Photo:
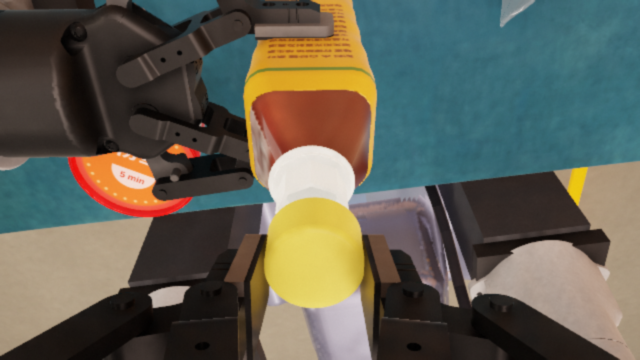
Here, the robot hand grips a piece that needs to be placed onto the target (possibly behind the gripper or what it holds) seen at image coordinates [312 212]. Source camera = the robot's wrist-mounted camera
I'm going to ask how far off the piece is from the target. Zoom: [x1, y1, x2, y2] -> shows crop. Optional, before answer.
[230, 150, 380, 300]
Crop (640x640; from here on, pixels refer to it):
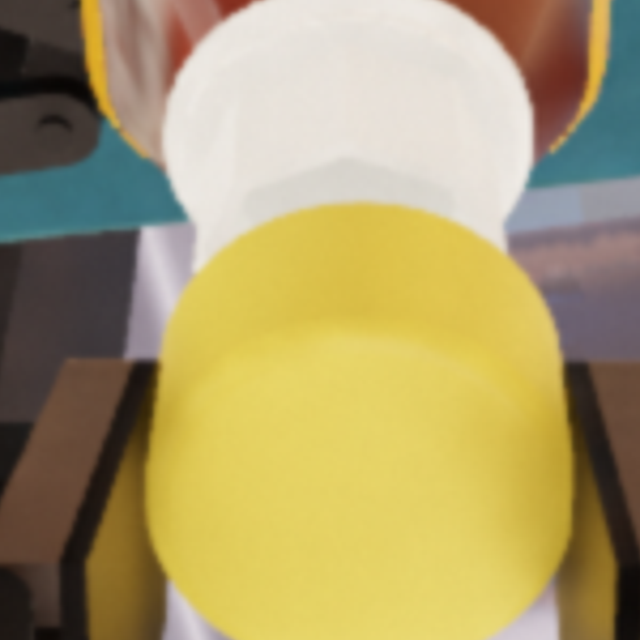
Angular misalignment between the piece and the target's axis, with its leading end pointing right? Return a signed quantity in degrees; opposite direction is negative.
0
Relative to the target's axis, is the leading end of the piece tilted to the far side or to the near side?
far side
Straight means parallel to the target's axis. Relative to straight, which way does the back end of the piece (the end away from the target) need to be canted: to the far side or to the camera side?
Far side
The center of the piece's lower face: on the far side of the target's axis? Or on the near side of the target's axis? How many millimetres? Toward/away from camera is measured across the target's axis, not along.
0 mm
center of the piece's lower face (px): (360, 377)
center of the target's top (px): (350, 266)
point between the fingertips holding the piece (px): (362, 517)
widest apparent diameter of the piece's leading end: 401 px
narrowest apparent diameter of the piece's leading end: 337 px
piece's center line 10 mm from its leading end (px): (360, 452)
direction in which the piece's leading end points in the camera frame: [-0.01, -0.44, 0.90]
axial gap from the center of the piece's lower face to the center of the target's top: 13 mm
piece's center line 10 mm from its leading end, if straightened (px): (361, 469)
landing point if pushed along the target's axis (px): (359, 267)
